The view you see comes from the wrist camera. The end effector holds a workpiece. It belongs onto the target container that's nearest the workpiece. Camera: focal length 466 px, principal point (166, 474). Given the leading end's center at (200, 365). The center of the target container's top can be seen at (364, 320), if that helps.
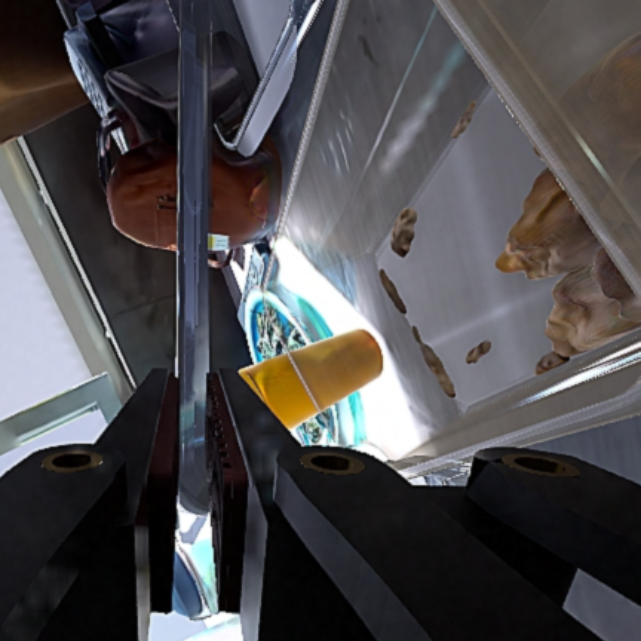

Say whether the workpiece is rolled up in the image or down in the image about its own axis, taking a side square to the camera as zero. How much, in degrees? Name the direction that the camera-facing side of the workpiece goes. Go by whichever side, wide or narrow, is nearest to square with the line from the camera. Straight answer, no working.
24° up
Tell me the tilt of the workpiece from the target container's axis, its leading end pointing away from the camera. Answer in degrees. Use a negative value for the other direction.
-7
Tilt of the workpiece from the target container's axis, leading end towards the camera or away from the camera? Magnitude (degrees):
7° towards
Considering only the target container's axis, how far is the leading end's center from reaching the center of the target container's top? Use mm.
94.2 mm
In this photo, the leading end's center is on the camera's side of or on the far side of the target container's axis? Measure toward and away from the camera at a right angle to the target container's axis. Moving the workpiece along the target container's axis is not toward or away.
camera's side
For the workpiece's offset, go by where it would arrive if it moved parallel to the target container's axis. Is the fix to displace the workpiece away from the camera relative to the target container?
Yes
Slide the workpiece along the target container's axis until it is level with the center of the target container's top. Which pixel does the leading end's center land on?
(363, 288)
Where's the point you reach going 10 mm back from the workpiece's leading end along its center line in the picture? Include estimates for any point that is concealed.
(181, 365)
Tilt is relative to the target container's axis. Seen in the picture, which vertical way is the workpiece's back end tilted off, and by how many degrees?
Up, 25°
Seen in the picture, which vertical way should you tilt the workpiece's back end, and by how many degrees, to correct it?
Down, 25°
